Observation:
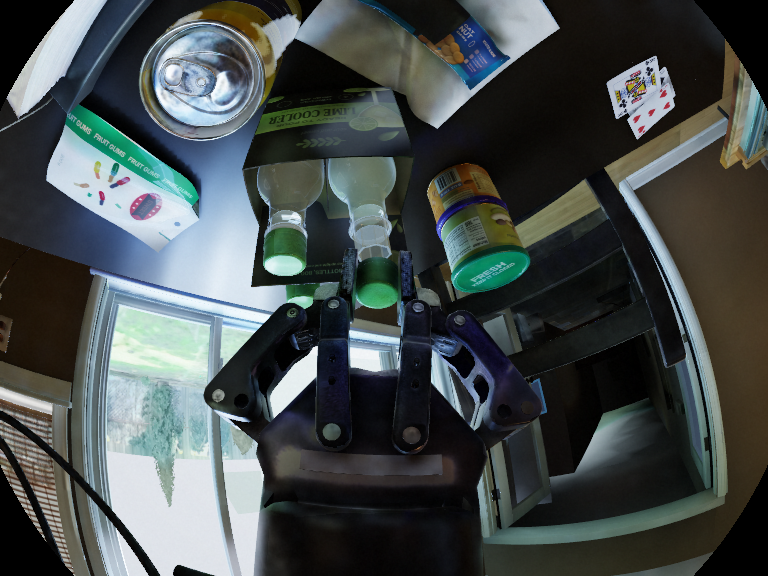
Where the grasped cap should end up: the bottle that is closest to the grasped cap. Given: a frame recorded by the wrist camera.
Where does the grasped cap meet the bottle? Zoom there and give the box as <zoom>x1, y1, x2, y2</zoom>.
<zoom>320, 230, 420, 330</zoom>
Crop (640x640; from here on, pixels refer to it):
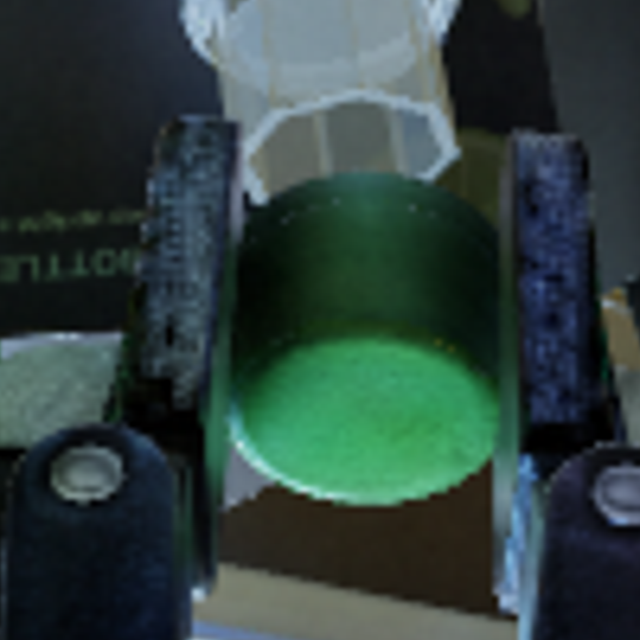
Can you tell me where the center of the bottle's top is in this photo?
[345, 156]
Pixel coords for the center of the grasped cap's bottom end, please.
[369, 273]
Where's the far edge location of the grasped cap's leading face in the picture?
[377, 366]
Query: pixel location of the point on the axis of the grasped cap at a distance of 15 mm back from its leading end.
[364, 399]
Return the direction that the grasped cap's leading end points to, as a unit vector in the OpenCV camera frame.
[0.01, -0.75, 0.66]
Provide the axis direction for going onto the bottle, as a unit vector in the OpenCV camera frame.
[-0.14, -0.89, 0.44]
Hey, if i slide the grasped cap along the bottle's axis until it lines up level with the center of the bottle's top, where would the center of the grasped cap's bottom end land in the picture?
[358, 202]
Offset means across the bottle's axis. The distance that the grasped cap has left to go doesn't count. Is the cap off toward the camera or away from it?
away
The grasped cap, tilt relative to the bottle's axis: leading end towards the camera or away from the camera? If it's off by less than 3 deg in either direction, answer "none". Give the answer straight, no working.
away
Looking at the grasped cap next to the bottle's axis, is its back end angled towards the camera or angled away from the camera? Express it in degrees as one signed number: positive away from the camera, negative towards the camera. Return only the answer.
-15
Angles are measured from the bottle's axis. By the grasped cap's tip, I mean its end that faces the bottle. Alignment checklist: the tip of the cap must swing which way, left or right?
left
